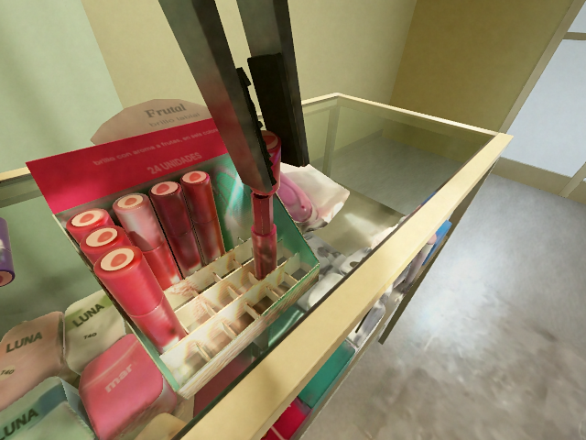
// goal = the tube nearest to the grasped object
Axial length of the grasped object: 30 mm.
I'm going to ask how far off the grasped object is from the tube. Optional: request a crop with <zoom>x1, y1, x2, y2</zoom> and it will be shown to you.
<zoom>220, 140, 320, 240</zoom>
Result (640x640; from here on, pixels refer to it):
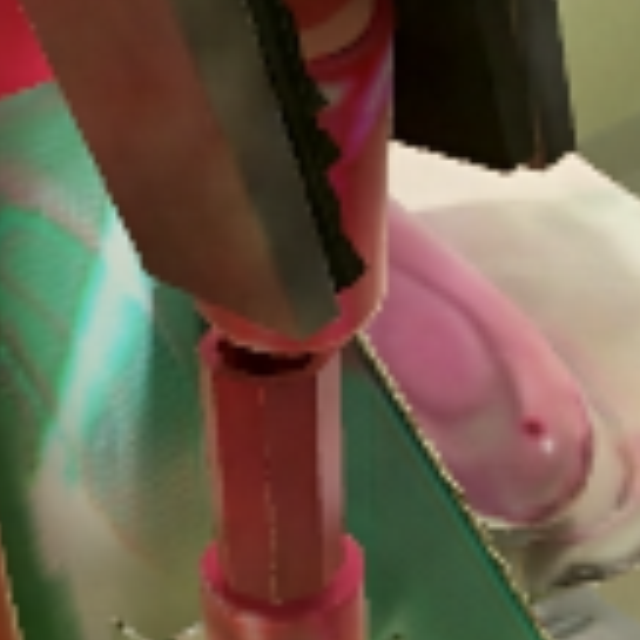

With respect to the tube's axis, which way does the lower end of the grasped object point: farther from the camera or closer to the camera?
Farther

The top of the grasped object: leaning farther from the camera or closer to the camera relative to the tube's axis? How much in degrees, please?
15 deg closer

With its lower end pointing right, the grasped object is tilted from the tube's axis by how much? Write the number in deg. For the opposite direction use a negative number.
0
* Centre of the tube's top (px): [268, 345]
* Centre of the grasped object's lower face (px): [289, 284]
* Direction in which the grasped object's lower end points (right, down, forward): [-0.07, 0.57, 0.82]
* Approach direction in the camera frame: [-0.03, 0.76, 0.64]
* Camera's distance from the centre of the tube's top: 14.5 cm
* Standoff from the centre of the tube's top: 7 mm
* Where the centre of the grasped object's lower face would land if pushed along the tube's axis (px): [292, 349]
